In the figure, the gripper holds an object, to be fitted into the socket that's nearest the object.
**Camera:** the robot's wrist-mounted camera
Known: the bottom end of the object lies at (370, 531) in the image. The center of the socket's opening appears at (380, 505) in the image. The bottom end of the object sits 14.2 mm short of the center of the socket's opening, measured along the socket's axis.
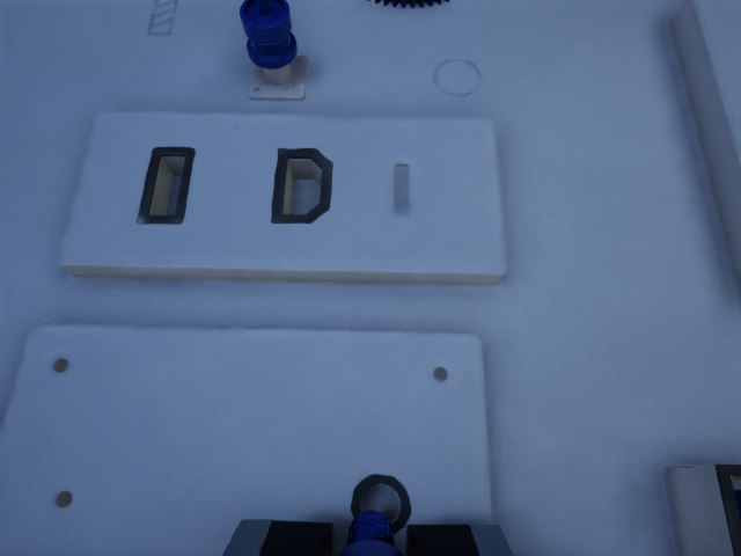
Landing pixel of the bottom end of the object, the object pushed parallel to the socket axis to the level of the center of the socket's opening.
(370, 527)

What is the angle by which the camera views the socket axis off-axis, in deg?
2 degrees

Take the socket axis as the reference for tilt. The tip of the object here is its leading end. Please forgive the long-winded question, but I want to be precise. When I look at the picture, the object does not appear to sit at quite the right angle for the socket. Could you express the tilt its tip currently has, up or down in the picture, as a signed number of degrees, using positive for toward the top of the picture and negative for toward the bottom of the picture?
+17°

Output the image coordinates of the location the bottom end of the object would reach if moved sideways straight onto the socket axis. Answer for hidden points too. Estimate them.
(382, 507)

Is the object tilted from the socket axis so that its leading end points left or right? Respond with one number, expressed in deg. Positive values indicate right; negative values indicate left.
2

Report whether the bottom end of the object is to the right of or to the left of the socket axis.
left

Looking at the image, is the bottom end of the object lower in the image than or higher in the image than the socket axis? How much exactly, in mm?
lower, 4.3 mm

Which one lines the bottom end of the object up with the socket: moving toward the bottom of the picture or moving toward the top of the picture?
up

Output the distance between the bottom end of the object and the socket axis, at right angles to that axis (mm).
4.8 mm
